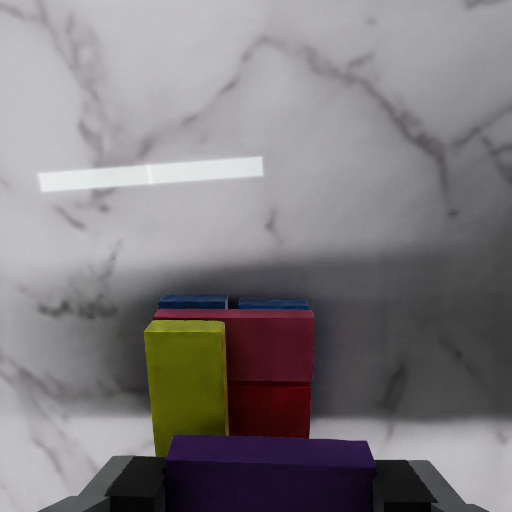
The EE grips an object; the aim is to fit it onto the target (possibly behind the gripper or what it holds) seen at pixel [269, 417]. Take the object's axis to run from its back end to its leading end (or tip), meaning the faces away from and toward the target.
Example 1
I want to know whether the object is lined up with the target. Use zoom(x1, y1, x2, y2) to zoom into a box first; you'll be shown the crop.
zoom(110, 232, 390, 512)
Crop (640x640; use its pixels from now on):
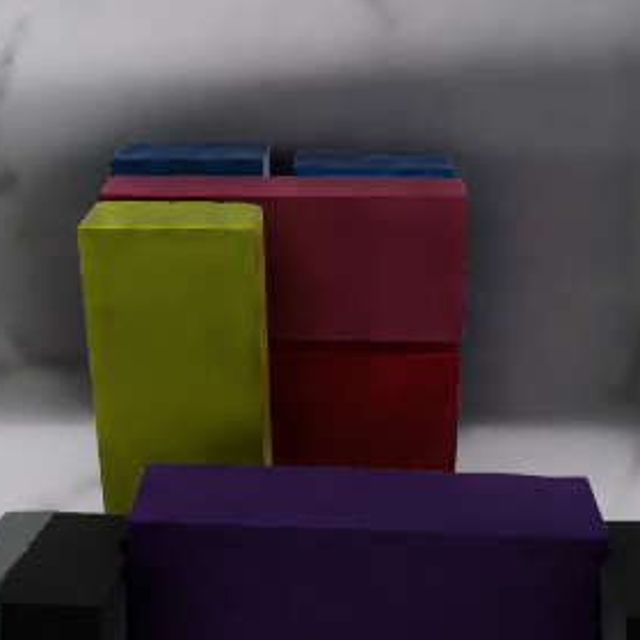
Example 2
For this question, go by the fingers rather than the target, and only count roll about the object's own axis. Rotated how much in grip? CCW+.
-2°
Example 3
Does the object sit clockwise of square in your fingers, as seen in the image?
Yes
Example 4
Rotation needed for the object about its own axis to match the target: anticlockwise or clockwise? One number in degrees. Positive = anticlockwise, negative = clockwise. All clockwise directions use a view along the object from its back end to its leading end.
1
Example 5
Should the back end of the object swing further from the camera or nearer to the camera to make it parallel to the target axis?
Nearer
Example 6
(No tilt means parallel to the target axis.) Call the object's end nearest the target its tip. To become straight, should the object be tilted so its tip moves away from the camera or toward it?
It should be tilted so its tip moves away from the camera.
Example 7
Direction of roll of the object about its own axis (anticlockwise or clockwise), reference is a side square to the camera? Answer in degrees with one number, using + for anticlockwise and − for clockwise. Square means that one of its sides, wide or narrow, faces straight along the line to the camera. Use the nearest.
-1
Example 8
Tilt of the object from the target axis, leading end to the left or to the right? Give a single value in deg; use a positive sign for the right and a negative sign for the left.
0
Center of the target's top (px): (364, 424)
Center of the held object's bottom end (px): (362, 543)
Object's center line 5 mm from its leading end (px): (363, 590)
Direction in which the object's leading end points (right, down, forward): [0.03, -0.30, 0.95]
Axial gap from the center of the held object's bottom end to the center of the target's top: 17.9 mm
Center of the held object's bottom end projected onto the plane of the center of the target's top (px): (362, 422)
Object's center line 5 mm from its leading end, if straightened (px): (362, 587)
